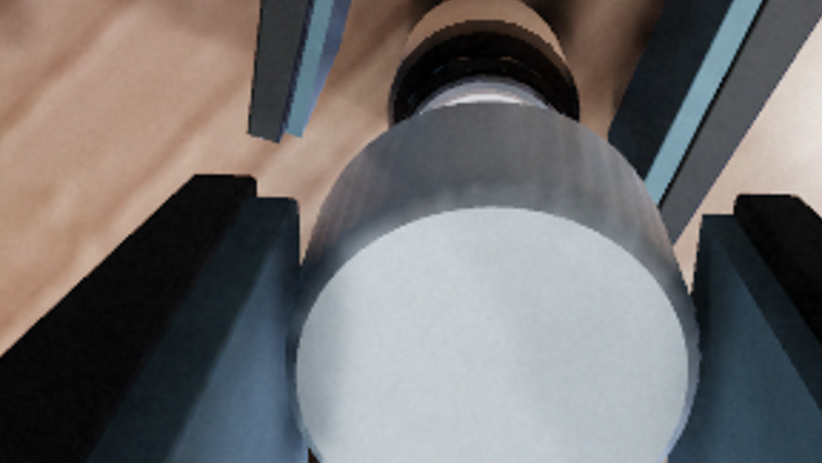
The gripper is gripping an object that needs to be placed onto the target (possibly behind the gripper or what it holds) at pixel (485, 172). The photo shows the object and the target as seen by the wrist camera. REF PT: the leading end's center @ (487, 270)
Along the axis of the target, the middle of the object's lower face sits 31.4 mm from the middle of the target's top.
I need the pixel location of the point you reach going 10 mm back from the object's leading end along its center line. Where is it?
(489, 337)
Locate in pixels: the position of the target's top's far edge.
(488, 246)
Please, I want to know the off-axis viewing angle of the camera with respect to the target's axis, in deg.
18°
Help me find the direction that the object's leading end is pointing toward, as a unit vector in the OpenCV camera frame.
[0.01, -0.46, 0.89]
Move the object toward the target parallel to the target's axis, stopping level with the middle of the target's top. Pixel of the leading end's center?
(483, 153)
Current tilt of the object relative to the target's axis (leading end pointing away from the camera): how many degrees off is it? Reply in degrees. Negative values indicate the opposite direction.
-4
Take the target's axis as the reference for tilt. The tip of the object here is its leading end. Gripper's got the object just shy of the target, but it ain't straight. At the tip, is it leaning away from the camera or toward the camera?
Toward
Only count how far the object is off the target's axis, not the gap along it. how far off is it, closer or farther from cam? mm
closer, 2.1 mm
